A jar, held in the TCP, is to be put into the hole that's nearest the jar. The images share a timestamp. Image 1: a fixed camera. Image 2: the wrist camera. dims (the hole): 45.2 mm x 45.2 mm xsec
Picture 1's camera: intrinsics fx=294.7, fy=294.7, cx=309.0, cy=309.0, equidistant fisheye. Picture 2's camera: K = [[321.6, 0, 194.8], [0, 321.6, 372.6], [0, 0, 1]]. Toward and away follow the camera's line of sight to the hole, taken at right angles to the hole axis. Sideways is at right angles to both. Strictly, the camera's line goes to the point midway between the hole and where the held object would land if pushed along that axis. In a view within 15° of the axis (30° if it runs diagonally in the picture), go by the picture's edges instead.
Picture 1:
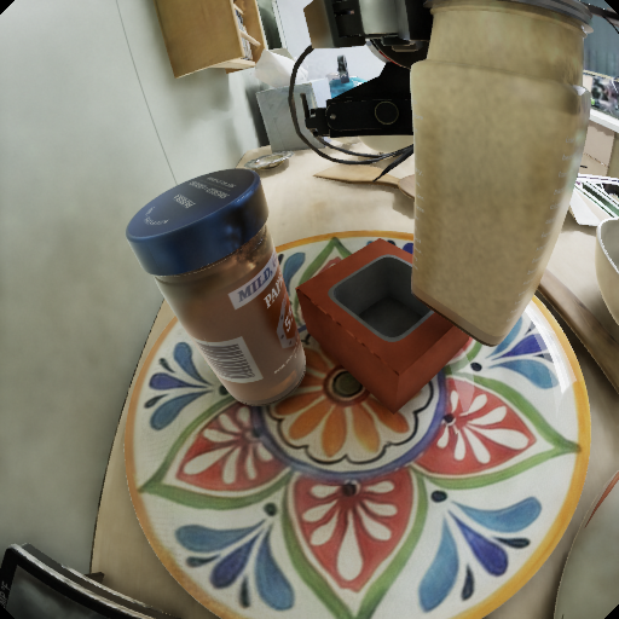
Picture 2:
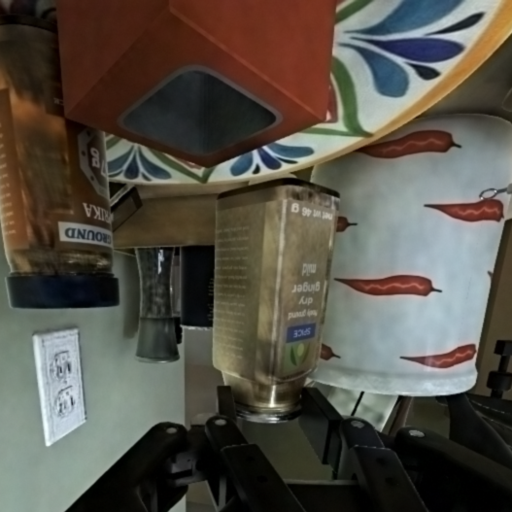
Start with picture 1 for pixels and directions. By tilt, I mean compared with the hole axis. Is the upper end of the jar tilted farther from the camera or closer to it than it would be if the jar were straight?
closer

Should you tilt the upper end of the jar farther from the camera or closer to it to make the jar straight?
farther

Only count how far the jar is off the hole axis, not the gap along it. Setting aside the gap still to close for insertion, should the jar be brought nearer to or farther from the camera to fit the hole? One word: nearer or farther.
farther

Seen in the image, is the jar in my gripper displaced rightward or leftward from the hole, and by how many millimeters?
Rightward, 38.6 mm
